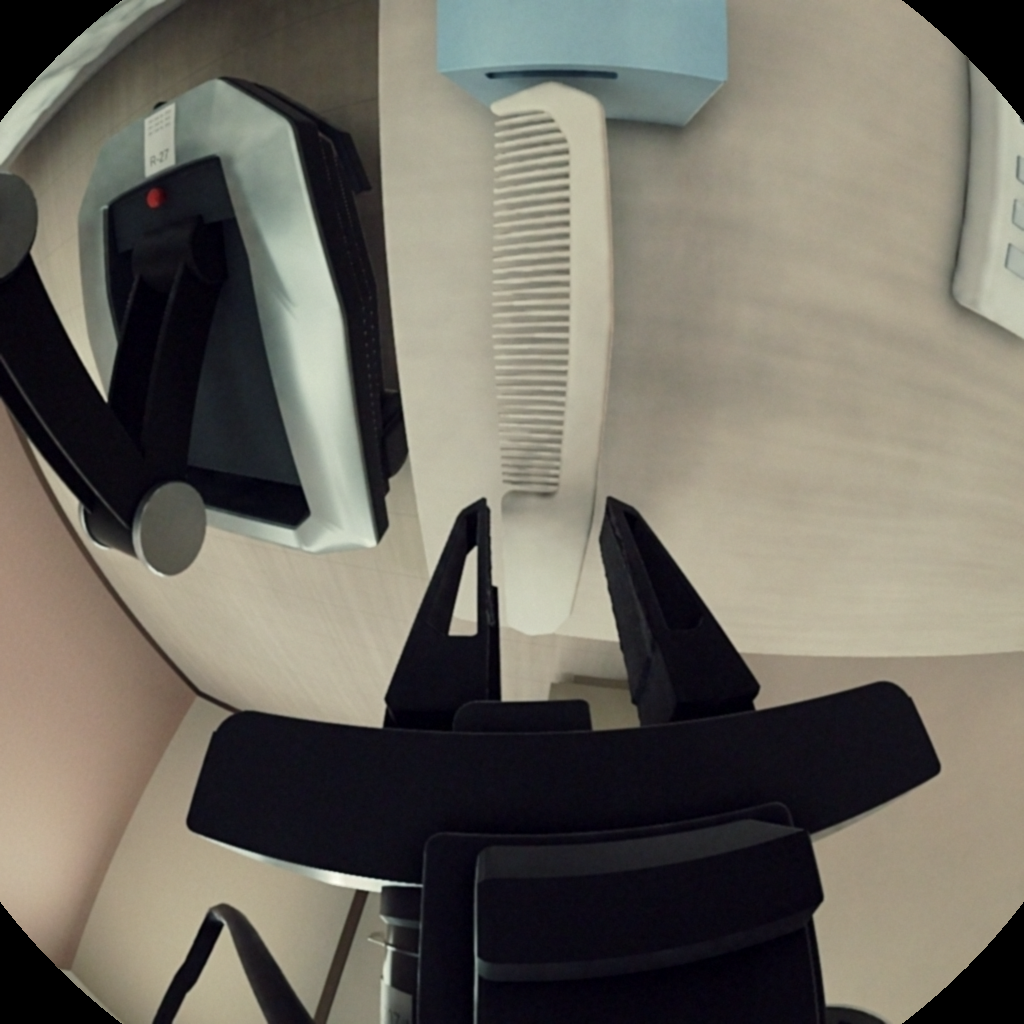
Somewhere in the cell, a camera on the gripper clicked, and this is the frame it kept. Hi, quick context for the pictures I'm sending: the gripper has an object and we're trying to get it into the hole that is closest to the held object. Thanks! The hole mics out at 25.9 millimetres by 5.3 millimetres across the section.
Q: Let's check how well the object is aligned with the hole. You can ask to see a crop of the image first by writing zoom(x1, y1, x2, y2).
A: zoom(330, 0, 780, 450)
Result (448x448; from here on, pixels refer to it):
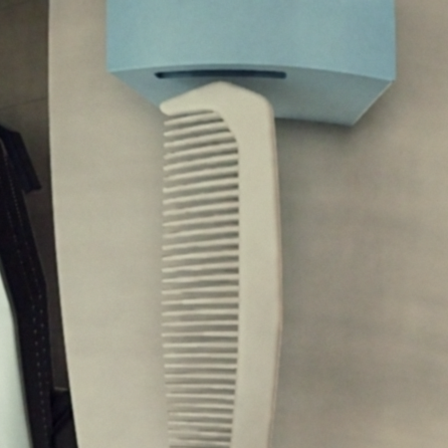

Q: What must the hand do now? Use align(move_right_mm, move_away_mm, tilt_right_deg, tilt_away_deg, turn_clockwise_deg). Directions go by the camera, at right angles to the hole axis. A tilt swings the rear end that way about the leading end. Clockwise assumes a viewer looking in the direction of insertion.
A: align(0.1, 0.4, 0, 0, 8)
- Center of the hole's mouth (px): (219, 73)
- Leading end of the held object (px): (219, 82)
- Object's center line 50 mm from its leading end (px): (215, 306)
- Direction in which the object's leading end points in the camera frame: [0.00, -0.77, -0.63]
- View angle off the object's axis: 73.8°
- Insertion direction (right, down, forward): [0.00, -0.78, -0.63]
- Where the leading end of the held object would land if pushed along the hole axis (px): (219, 72)
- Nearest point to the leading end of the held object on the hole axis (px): (219, 82)
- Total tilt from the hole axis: 0.3°
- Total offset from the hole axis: 0 mm
